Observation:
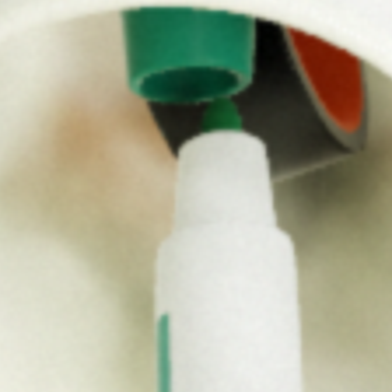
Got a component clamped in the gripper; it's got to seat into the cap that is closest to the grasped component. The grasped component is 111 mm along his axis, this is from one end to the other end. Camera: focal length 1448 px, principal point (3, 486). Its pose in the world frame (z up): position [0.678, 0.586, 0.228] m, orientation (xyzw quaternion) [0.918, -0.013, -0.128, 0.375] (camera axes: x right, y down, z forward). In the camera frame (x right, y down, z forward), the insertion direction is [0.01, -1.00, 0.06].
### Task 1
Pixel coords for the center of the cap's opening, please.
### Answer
(189, 84)

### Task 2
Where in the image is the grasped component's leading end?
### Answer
(220, 102)

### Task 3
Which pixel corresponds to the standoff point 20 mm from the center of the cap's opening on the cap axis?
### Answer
(189, 231)

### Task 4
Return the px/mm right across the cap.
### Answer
7.5

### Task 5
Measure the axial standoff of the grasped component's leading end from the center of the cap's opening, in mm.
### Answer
3.6 mm

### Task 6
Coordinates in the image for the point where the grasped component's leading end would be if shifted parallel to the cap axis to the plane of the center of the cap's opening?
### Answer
(220, 75)

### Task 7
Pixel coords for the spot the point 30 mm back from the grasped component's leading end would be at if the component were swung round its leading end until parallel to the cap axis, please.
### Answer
(220, 328)

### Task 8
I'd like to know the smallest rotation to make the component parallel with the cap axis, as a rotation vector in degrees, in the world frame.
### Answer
[12, -1, -2]

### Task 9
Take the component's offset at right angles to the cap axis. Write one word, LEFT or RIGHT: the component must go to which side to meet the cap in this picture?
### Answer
LEFT

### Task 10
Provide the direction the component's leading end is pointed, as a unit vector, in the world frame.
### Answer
[-0.12, 0.50, -0.85]

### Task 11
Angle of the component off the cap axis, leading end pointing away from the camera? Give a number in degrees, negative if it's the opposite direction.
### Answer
12

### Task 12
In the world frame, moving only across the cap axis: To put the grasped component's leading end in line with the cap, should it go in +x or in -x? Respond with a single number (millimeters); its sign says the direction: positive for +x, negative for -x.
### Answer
-4.4

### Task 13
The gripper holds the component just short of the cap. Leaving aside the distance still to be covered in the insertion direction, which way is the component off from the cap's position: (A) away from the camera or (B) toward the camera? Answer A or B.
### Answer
B

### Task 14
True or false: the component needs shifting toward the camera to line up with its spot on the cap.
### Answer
False
